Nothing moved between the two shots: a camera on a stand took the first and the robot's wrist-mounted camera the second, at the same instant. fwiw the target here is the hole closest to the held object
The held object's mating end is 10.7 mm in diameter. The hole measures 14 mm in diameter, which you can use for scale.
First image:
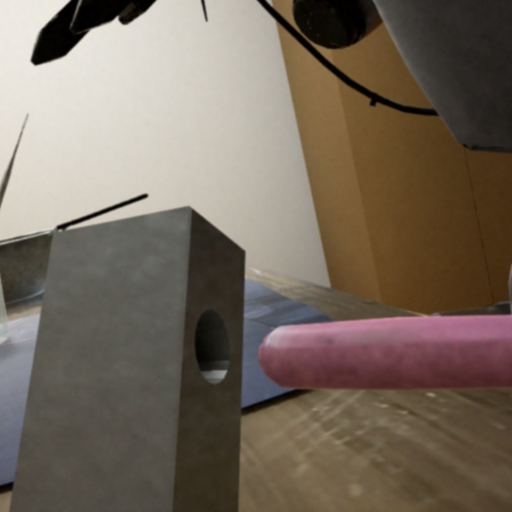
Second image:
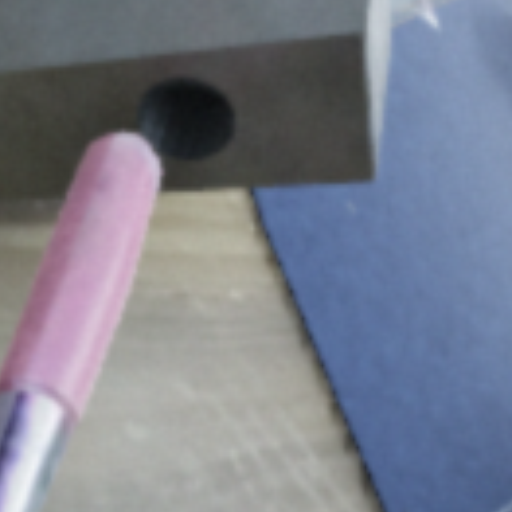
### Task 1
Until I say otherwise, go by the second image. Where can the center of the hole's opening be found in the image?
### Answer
x=185, y=120

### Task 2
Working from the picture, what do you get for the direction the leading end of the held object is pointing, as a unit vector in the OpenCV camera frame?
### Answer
[0.29, -0.78, 0.55]

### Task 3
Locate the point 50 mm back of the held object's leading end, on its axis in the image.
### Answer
x=14, y=459

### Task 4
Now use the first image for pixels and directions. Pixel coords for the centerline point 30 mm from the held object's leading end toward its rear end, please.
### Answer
x=449, y=352

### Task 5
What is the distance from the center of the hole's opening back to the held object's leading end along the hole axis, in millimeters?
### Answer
13.1 mm

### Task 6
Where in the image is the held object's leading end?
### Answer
x=263, y=357

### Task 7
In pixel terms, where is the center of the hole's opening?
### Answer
x=213, y=346

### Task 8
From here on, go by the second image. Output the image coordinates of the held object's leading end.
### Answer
x=128, y=148

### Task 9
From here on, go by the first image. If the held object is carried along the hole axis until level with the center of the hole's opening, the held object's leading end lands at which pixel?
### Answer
x=197, y=361

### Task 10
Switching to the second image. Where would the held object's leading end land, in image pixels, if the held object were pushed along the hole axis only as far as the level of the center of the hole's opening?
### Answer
x=148, y=89

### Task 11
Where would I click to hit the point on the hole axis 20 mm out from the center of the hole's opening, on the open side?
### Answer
x=157, y=215

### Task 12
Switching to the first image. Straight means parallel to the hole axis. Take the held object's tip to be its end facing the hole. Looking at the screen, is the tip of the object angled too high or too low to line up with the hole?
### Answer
Too high

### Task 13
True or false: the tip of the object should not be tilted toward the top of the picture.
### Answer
True

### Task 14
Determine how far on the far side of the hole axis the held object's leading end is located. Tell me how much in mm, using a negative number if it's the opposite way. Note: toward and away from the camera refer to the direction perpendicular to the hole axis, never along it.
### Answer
-6.6

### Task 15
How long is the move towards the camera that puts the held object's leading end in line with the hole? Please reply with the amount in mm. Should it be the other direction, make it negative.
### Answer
-6.6
